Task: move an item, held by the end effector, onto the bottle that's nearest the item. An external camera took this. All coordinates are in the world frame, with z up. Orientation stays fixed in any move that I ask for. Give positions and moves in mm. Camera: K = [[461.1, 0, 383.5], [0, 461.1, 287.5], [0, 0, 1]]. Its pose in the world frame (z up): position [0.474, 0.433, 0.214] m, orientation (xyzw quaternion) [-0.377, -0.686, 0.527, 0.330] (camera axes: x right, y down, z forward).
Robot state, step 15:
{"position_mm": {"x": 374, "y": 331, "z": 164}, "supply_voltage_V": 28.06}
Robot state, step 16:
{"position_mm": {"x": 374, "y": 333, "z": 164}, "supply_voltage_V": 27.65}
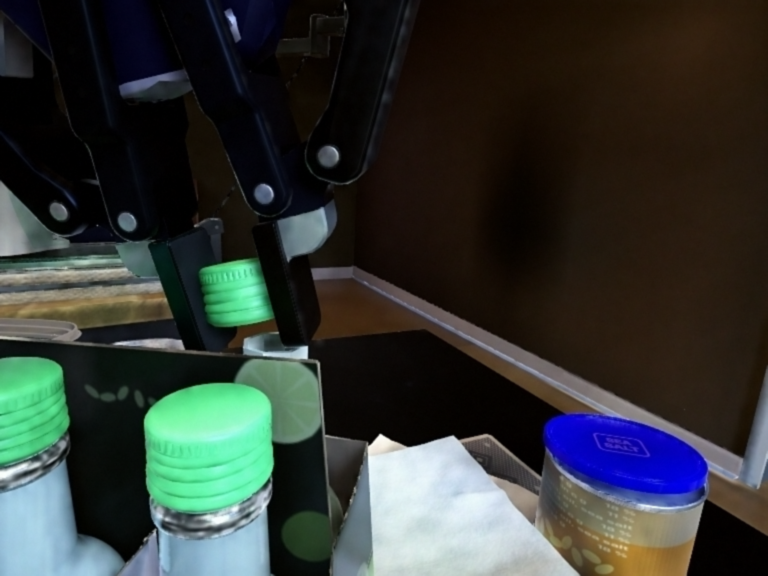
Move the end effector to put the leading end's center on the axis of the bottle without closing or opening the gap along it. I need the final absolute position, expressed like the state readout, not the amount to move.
{"x": 369, "y": 338, "z": 164}
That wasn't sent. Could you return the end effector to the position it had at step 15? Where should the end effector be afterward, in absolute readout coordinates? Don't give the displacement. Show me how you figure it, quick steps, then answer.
Now at {"x": 374, "y": 333, "z": 164}
Move by {"x": 0, "y": -2, "z": 0}
x: 374 + 0 = 374
y: 333 - 2 = 331
z: 164 + 0 = 164
So: {"x": 374, "y": 331, "z": 164}
